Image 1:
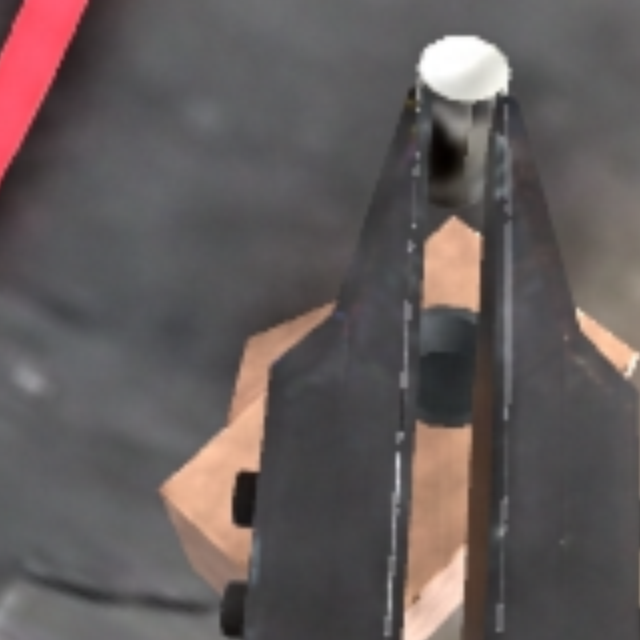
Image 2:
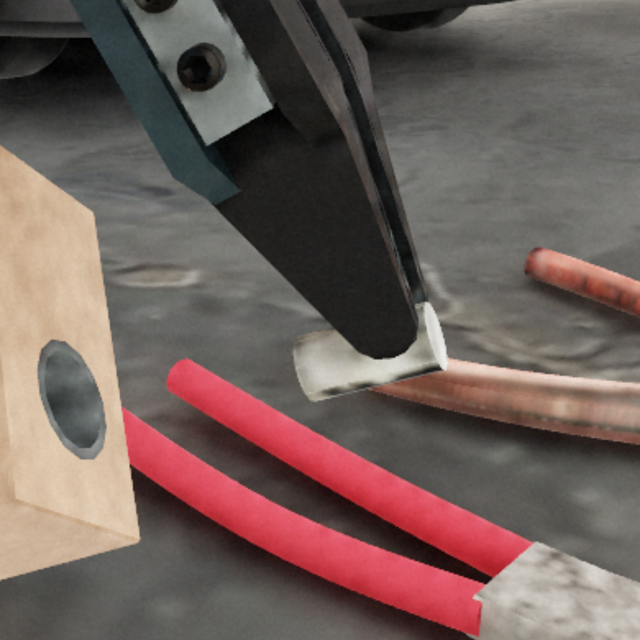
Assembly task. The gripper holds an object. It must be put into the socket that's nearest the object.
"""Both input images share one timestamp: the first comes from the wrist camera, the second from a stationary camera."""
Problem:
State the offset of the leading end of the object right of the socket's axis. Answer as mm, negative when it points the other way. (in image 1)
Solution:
-2.5
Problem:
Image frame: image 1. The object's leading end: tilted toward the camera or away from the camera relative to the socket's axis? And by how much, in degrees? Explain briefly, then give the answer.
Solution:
If it were straight, the object would be seen about 35° from end-on
It's seen about 39° from end-on
Its rear end leans 39 - 35 = 4° away from the camera, so its leading end points toward the camera
=> toward, 4 degrees
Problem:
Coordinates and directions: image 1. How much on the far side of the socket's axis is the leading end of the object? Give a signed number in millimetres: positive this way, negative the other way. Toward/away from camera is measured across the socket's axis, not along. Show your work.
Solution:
Image 1: leading end at [450, 176], socket at [447, 365]
Image 2: leading end at [305, 369], socket at [72, 399]
Let g be the gap along the axis, d the offset away from image 1's camera, and s the offset to the right in image 1
s ≈ -2.5 mm
In image 1 it looks 20.9 mm out along the axis: 0.45 g + 0.89 d + 0.02 s = 20.9
In image 2 it looks 31.1 mm out along the axis: 0.89 g + 0.09 d - 0.45 s = 31.1
Solving: g = 33.0 mm, d = 6.9 mm
=> 6.9
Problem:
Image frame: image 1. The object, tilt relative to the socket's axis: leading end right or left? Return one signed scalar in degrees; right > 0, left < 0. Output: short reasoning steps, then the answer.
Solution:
Leading end at [450, 176]
10 mm back along its center line: [458, 117]
If it were straight, that would be at [456, 121]
The difference has a component of 1.5 px right
At about 9.46 px/mm, that's 1.5 / 9.46 = 0.2 mm
Its rear end leans asin(0.2 / 10) = 1° that way, so its leading end points left
=> -1
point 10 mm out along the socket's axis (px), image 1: [452, 329]
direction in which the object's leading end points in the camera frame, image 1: [-0.05, 0.63, 0.78]
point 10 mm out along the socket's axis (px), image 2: [132, 379]
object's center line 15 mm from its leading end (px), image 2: [415, 341]
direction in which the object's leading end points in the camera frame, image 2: [-0.86, 0.24, 0.46]
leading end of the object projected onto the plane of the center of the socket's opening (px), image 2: [97, 436]
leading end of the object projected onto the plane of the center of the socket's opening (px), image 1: [434, 317]
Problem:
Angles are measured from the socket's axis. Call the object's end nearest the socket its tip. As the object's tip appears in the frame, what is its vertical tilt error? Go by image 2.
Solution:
Tip tilted up
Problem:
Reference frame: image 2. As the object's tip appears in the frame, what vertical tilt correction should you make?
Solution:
Tip tilted down
